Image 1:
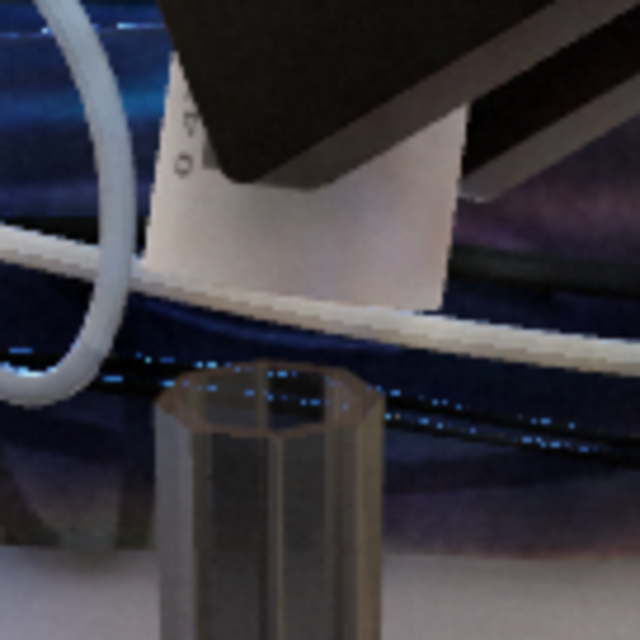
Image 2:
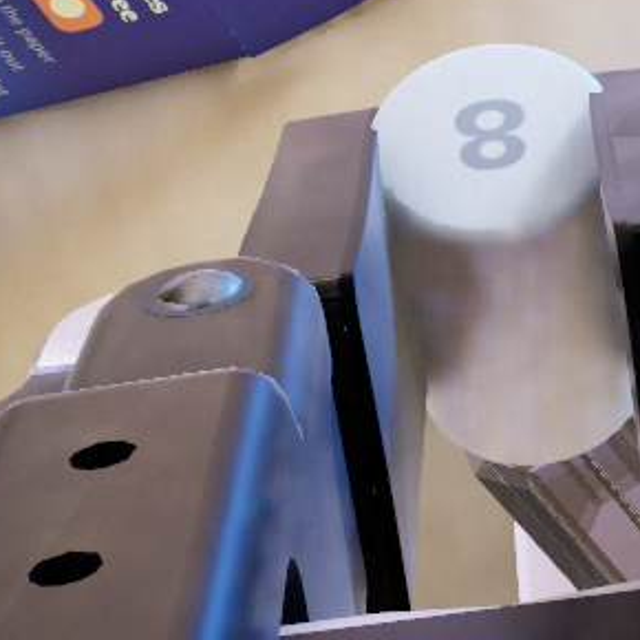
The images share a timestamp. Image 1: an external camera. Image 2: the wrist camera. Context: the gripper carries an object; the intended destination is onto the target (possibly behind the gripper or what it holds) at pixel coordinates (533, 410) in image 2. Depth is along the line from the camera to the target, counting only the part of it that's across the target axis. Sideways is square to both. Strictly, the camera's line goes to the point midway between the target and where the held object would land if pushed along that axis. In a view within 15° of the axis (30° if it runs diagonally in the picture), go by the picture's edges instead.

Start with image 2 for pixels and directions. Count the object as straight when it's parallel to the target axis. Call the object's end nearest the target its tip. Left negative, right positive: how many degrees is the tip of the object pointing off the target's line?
-15.6°
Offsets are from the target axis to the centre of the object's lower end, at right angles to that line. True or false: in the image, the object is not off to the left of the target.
True
